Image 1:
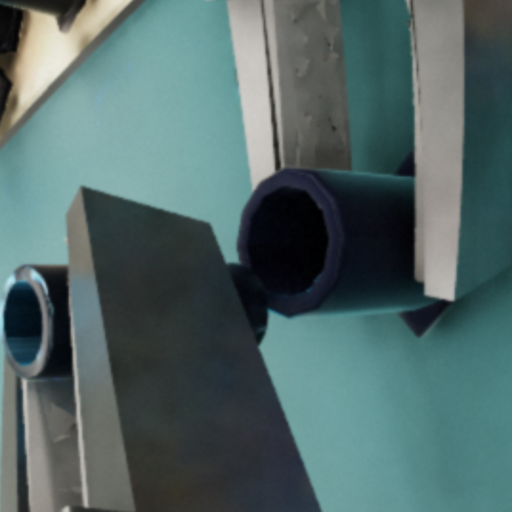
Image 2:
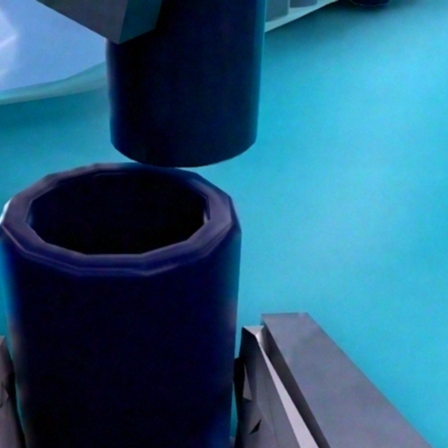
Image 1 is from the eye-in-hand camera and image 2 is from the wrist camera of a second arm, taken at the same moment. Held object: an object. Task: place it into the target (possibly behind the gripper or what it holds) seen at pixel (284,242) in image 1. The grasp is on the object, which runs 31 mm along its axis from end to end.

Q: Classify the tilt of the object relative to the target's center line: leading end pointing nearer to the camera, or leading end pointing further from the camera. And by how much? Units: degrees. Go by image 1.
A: further, 1 deg
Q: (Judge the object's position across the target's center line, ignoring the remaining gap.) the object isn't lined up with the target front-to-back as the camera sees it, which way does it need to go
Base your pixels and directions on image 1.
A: forward, toward the camera
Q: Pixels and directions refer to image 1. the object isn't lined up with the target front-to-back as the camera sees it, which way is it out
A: back, away from the camera
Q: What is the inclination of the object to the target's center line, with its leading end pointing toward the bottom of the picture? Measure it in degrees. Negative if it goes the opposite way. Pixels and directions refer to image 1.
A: -1
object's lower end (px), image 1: (236, 310)
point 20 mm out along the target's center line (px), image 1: (155, 238)
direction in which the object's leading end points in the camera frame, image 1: [0.82, 0.11, 0.56]
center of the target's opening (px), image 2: (117, 208)
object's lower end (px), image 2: (183, 140)
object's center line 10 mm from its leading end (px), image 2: (183, 11)
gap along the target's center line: 1.1 mm
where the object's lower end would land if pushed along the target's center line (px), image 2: (183, 153)
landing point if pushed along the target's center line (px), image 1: (242, 310)
